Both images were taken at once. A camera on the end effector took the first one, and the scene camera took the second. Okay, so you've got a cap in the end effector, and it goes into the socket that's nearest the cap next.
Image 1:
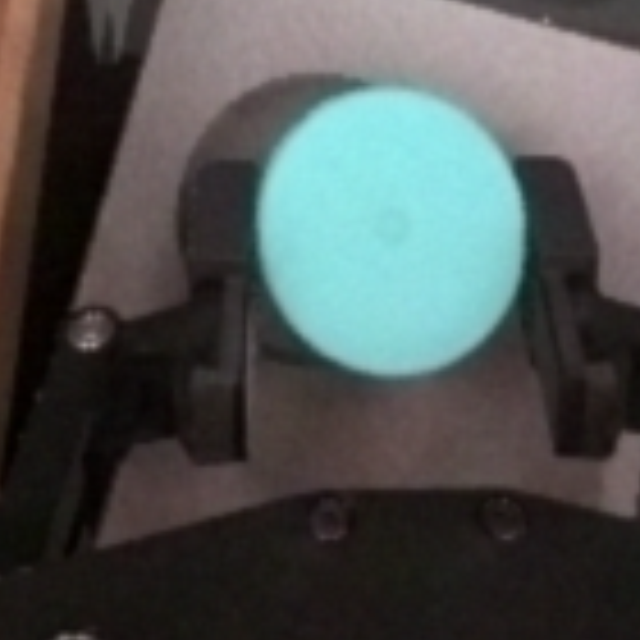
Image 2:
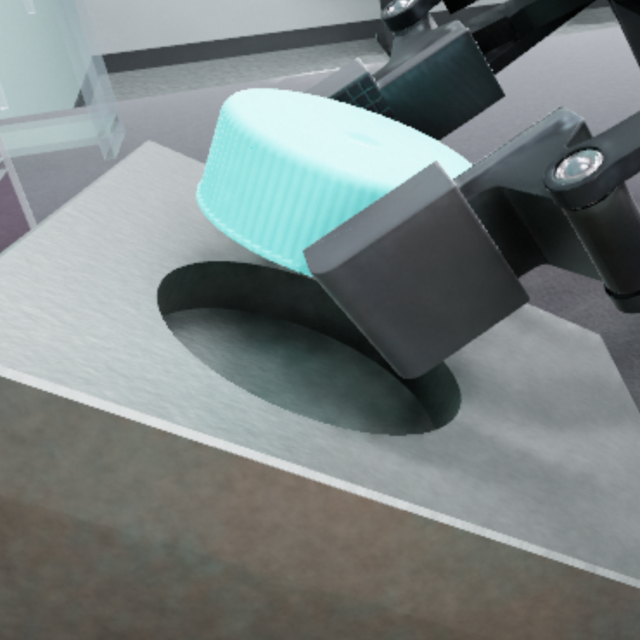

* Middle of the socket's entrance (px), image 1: (315, 216)
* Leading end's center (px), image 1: (385, 223)
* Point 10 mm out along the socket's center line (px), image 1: (318, 229)
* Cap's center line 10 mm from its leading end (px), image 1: (390, 226)
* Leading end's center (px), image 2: (335, 228)
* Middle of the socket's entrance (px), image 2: (319, 340)
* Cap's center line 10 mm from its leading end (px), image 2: (357, 159)
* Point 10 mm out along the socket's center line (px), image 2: (350, 274)
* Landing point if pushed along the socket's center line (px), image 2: (300, 306)
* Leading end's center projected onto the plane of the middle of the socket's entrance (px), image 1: (378, 208)
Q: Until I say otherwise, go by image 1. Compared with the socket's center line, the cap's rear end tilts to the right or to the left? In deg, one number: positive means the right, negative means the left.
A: -1
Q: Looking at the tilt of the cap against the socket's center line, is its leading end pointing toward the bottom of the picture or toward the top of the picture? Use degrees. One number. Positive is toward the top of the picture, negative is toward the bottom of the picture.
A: -7
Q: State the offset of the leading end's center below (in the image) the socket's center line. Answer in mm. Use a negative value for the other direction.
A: -1.1
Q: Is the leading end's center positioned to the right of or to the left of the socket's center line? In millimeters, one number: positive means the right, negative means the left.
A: 9.0
